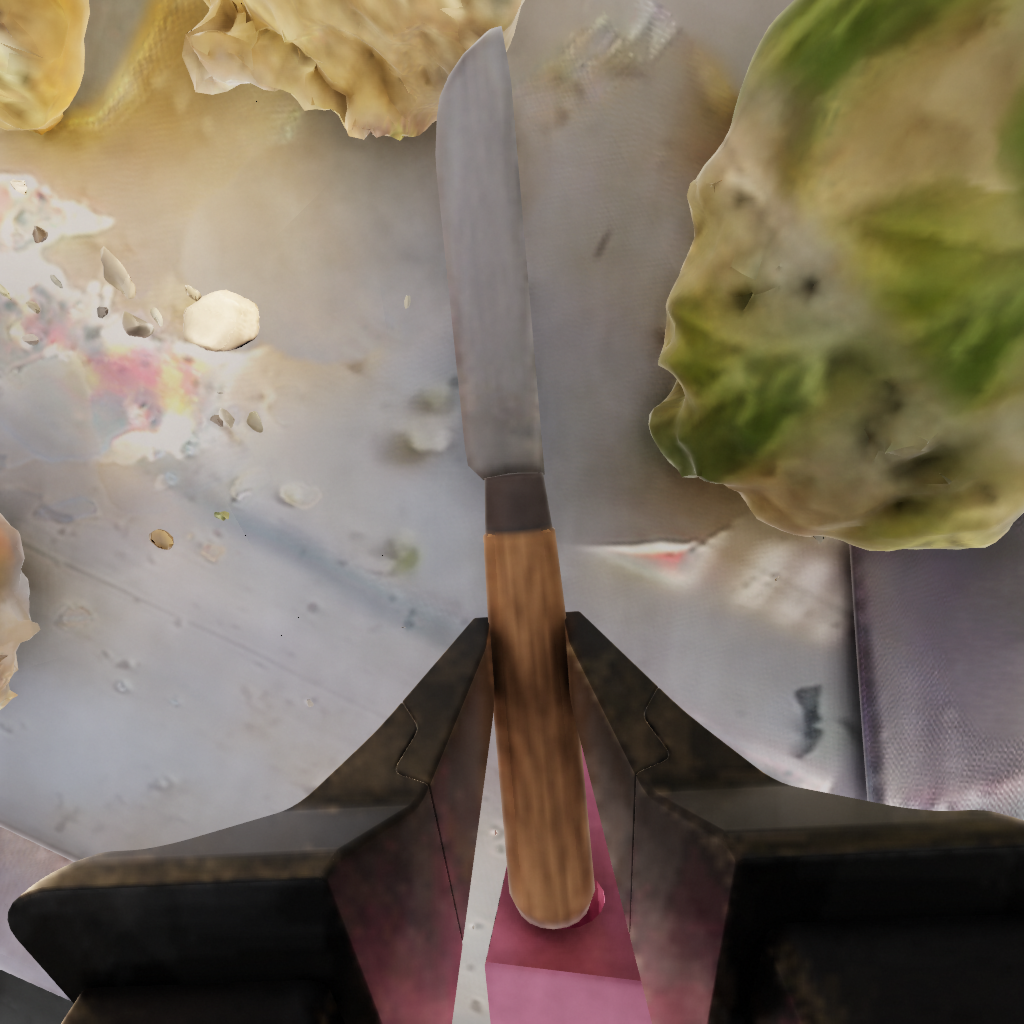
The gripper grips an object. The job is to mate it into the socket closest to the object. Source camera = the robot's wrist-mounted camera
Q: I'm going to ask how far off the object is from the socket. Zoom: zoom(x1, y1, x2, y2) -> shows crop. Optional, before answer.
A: zoom(370, 494, 900, 1024)
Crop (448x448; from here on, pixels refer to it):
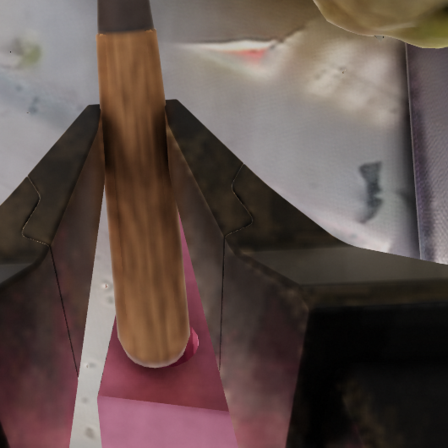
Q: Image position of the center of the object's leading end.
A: (155, 347)
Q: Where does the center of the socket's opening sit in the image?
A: (162, 340)
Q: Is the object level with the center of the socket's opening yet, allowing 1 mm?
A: no
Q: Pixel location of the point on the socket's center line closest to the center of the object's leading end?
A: (161, 331)
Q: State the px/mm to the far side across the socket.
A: 3.0
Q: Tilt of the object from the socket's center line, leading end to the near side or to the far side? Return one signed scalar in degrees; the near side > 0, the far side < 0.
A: -1
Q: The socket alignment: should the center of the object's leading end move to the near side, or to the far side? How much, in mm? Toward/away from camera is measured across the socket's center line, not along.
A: 5.0 mm to the far side
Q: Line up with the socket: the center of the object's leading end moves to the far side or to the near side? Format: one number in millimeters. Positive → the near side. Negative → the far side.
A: -5.0
